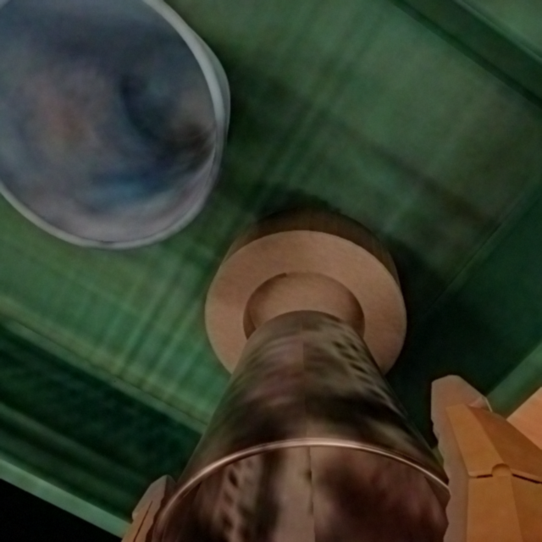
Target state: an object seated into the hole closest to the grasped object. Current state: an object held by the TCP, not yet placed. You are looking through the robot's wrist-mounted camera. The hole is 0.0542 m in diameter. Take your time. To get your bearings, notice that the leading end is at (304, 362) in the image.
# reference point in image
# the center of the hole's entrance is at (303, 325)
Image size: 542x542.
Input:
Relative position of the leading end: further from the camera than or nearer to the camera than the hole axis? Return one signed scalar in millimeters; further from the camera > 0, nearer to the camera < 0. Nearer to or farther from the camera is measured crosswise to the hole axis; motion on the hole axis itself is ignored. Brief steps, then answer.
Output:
Leading end at (304, 362), hole at (303, 325)
Gap along the axis ≈ 46.4 mm
Pushed straight in, it lands at (311, 300)
Its miss has a component of 26.2 px nearer to the camera
Scale that way ≈ 1.98 px/mm
Offset = 26.2 / 1.98 = 13.2 mm
Final answer: -13.2
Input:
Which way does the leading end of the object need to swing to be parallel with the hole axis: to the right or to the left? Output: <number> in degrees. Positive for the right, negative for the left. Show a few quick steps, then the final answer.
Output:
Leading end at (304, 362)
50 mm back along its center line: (310, 471)
If it were straight, that would be at (292, 472)
The difference has a component of 17.6 px to the right
At about 3.82 px/mm, that's 17.6 / 3.82 = 4.6 mm
Its back end leans asin(4.6 / 50) = 5° that way, so its leading end points to the left
Final answer: +5
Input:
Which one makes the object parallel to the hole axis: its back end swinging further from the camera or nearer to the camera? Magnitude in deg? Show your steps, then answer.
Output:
If it were straight, the object would be seen about 35° from end-on
It's seen about 34° from end-on
Its back end leans 35 - 34 = 1° nearer to the camera, so its leading end points further from the camera
Final answer: 1° further
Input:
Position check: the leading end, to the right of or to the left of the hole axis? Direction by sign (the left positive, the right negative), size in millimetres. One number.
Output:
-2.4
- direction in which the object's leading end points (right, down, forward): [0.03, -0.41, 0.91]
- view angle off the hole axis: 31°
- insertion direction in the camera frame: [0.12, -0.42, 0.90]
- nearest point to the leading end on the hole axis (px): (294, 391)
